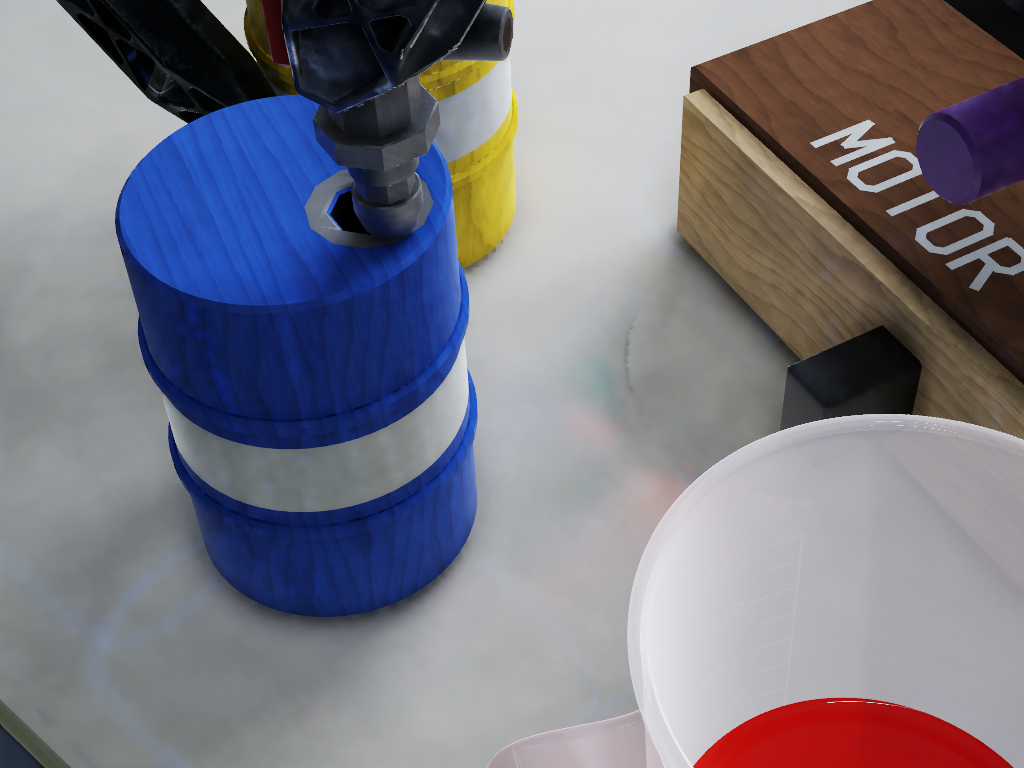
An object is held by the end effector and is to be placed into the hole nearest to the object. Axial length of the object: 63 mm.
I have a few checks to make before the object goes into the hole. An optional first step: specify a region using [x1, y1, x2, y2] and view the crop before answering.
[250, 80, 500, 330]
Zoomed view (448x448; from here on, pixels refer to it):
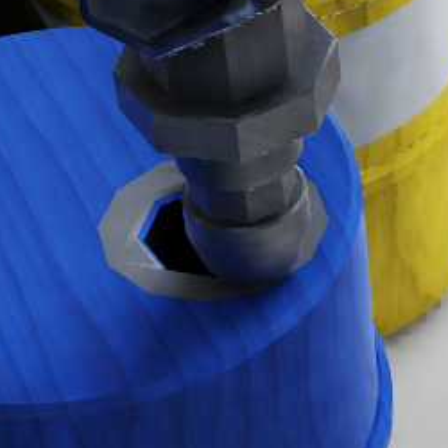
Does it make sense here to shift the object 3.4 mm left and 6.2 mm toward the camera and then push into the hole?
Not yet. That move goes the wrong way. Move the object 3.4 mm left and 6.2 mm away from the camera. Then slide it straight in.
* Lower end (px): (252, 253)
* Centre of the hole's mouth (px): (213, 223)
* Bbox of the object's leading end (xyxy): [199, 218, 305, 288]
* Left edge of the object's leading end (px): (199, 259)
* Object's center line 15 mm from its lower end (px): (235, 130)
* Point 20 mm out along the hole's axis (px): (191, 59)
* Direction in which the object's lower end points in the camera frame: [0.05, 0.69, 0.73]
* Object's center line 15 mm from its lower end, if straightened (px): (237, 130)
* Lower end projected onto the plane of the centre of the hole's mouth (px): (253, 260)
